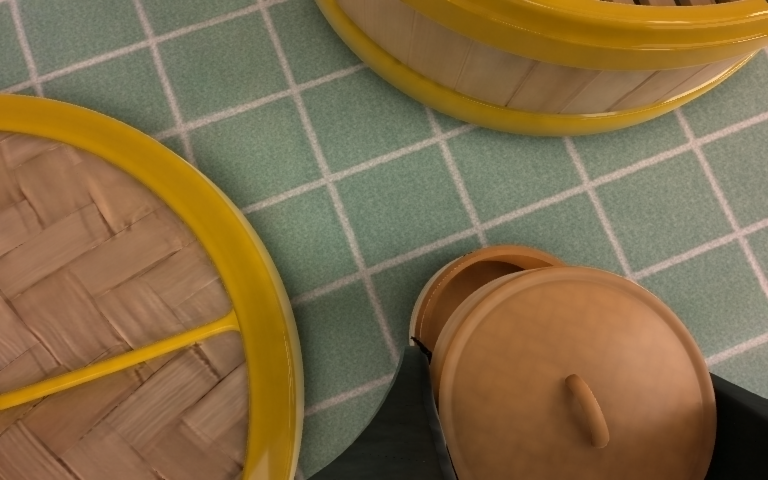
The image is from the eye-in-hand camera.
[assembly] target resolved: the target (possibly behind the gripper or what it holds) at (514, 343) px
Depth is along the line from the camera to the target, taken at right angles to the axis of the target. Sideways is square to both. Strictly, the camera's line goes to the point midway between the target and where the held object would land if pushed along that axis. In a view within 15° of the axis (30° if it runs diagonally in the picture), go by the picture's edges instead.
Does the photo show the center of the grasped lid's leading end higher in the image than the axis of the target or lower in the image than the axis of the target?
Lower
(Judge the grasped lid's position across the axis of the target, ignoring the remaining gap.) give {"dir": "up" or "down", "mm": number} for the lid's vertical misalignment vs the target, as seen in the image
{"dir": "down", "mm": 7.7}
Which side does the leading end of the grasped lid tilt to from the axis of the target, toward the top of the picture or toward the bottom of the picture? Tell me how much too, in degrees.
Up, 0.5°
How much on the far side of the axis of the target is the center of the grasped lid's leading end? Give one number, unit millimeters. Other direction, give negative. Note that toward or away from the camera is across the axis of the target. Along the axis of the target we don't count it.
5.3
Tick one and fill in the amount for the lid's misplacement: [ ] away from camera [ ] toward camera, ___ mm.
Away from camera, 5.3 mm
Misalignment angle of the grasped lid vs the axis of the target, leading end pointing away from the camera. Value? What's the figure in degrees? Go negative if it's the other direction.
0.7
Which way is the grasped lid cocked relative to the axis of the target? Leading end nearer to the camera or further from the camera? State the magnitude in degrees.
Further, 0.7°
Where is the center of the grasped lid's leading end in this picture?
(546, 387)
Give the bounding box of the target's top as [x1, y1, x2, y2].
[420, 249, 608, 442]
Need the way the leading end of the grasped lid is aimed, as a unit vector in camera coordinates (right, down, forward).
[0.00, 0.12, 0.99]
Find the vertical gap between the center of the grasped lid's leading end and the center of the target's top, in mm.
19.3 mm
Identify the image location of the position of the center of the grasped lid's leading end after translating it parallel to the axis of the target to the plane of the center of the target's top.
(521, 374)
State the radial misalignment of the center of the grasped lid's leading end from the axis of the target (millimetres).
9.3 mm
